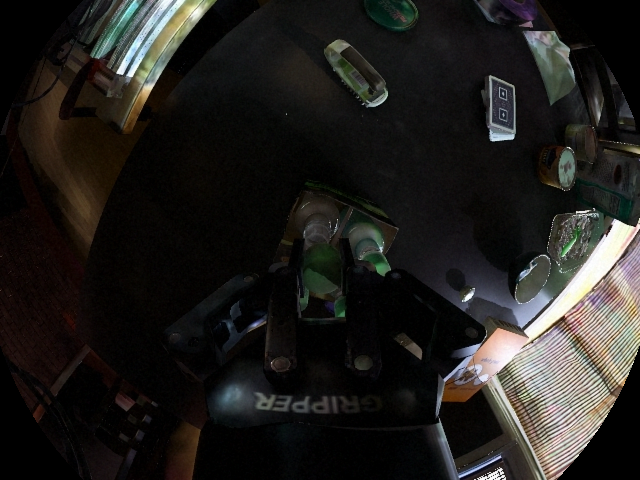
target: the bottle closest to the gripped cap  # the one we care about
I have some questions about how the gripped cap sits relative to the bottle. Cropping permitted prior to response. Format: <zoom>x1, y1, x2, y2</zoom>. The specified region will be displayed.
<zoom>250, 210, 350, 310</zoom>
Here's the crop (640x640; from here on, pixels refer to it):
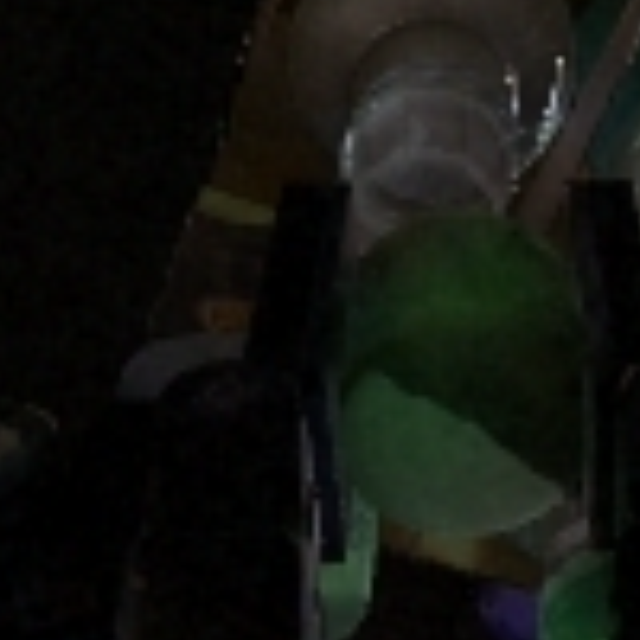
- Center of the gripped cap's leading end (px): [461, 312]
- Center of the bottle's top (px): [425, 221]
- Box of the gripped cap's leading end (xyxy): [343, 207, 579, 409]
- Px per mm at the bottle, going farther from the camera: 7.4
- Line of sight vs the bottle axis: 23 degrees
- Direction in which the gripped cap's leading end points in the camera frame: [0.00, -0.44, 0.90]
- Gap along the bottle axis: 29.4 mm
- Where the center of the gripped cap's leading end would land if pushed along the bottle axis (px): [459, 205]
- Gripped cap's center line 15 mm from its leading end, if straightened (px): [462, 382]
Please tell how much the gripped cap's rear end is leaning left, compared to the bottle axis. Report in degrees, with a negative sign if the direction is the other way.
0
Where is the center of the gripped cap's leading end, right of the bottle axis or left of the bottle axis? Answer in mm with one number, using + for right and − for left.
4.2
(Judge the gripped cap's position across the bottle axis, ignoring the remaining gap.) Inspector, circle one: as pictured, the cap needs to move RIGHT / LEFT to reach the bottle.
Left
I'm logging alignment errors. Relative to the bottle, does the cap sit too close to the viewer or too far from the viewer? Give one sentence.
It sits too close to the viewer.
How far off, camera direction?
2.2 mm too close to the camera.
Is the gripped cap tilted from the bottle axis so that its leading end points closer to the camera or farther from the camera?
Closer
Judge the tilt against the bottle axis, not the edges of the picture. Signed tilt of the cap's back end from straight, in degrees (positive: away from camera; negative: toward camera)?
+4°
